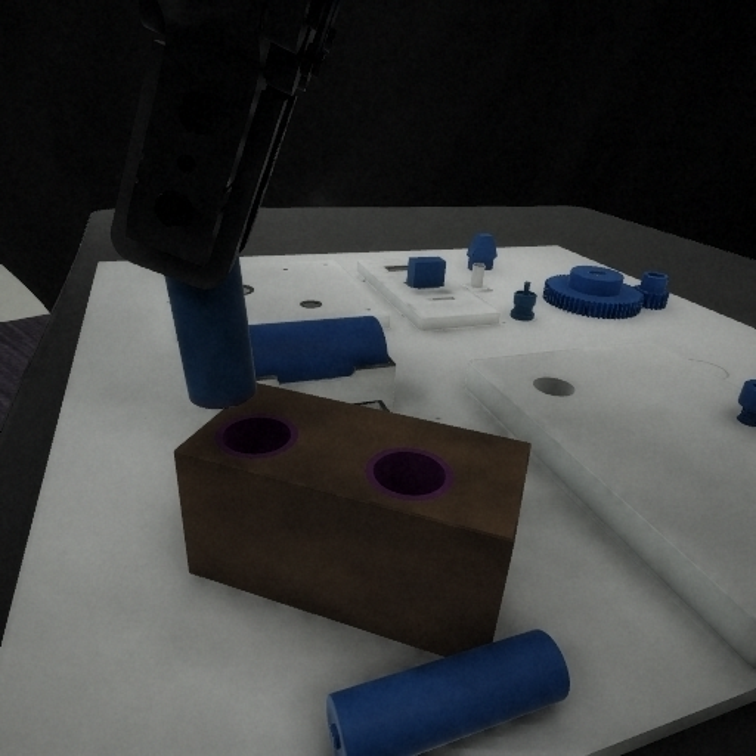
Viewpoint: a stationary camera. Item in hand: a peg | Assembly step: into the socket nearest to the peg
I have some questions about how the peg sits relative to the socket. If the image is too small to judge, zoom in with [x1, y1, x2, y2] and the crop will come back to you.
[100, 230, 390, 520]
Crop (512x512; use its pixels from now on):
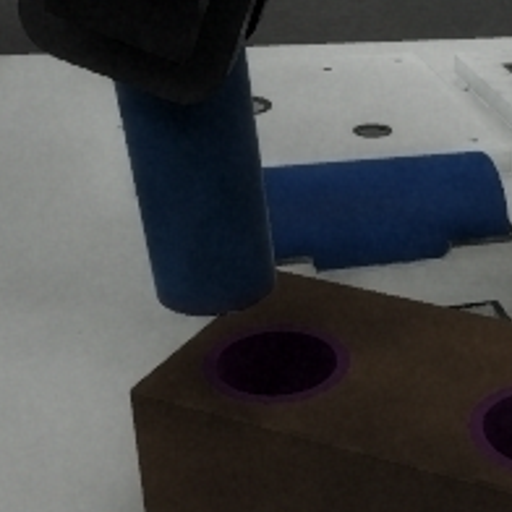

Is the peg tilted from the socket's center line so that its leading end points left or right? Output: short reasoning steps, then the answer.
Leading end at [218, 288]
20 mm back along its center line: [196, 150]
If it were straight, that would be at [207, 150]
The difference has a component of 11.8 px left
At about 8.17 px/mm, that's 11.8 / 8.17 = 1.4 mm
Its upper end leans asin(1.4 / 20) = 4° that way, so its leading end points right
=> right

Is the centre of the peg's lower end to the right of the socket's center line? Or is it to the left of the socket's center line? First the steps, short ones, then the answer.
Leading end at [218, 288], socket at [277, 361]
Gap along the axis ≈ 11.7 mm
Pushed straight in, it lands at [223, 360]
Its miss has a component of 53.6 px left
Scale that way ≈ 7.26 px/mm
Offset = 53.6 / 7.26 = 7.4 mm
=> left
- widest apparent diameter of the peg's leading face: 122 px
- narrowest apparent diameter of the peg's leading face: 55 px
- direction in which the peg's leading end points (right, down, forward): [0.01, 0.88, 0.47]
